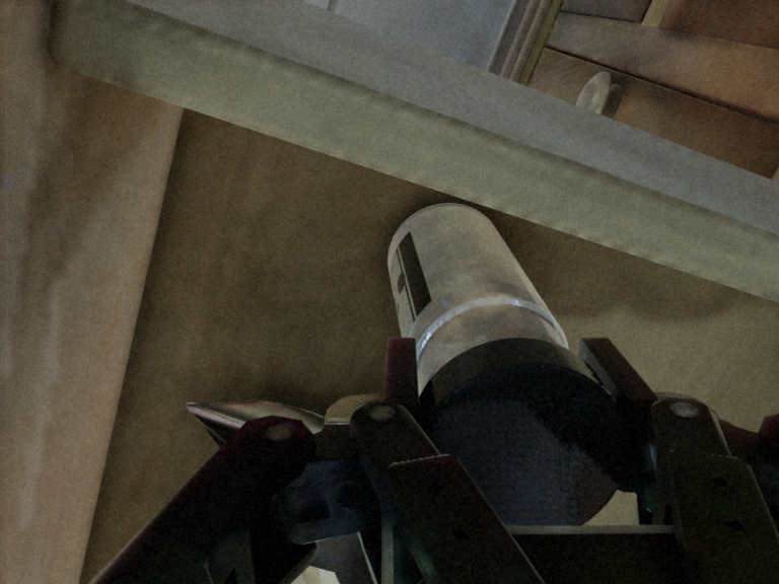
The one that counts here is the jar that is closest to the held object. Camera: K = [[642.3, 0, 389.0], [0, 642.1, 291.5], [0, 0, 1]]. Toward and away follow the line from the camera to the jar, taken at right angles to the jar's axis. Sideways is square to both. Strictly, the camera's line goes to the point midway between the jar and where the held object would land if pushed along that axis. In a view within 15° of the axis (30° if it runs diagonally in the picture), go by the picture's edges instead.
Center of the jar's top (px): [502, 398]
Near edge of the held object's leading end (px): [478, 344]
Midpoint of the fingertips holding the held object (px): [492, 368]
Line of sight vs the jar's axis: 38°
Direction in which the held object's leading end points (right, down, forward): [-0.03, -0.35, 0.94]
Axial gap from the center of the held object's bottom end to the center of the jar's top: 15 mm
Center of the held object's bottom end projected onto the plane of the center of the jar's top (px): [495, 389]
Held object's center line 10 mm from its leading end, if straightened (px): [522, 458]
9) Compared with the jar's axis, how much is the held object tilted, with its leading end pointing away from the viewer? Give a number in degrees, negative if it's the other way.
6
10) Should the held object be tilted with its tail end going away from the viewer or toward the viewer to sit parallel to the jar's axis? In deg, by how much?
Away, 6°
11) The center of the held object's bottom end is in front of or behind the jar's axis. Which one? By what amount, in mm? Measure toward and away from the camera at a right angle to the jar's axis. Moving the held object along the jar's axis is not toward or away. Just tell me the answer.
In front, 3 mm
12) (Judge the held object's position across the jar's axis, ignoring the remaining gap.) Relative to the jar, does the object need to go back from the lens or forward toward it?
Back from the lens, 3 mm.
